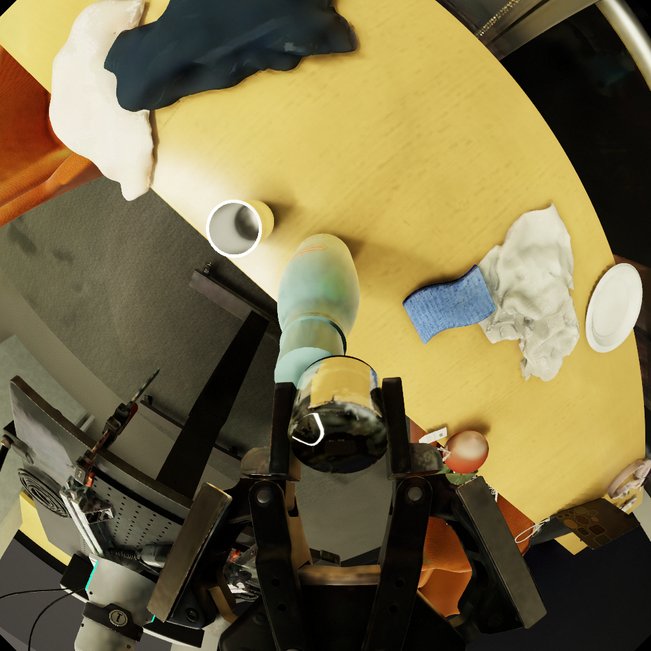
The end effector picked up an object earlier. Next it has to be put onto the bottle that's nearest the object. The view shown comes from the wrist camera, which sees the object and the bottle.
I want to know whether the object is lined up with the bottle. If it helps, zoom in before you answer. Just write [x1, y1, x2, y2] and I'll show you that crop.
[270, 250, 510, 490]
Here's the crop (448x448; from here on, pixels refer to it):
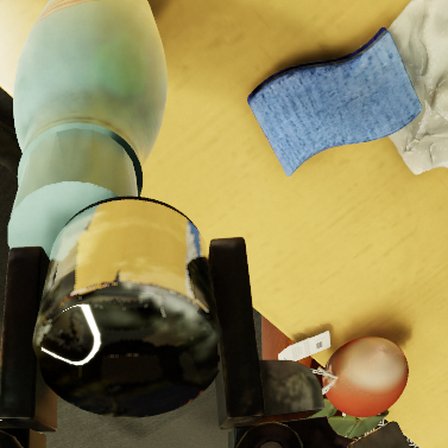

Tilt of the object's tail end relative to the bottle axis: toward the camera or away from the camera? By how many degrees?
Away, 1 deg

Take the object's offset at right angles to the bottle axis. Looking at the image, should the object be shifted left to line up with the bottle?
Yes

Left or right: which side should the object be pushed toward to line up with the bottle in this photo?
left

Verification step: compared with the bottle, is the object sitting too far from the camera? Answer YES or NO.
YES

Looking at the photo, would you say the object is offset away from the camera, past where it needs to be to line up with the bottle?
Yes

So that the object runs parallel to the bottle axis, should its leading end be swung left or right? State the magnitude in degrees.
Left, 1 deg

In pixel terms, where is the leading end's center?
(129, 261)

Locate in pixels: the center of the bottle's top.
(74, 240)

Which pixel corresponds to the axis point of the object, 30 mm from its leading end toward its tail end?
(130, 351)

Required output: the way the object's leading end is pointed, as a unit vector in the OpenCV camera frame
[0.04, -0.42, 0.91]

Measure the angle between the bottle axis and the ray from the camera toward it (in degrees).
34 deg

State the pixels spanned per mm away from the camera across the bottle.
3.5

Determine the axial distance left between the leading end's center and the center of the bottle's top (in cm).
0.25 cm

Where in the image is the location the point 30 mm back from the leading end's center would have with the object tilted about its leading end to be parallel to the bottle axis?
(133, 349)
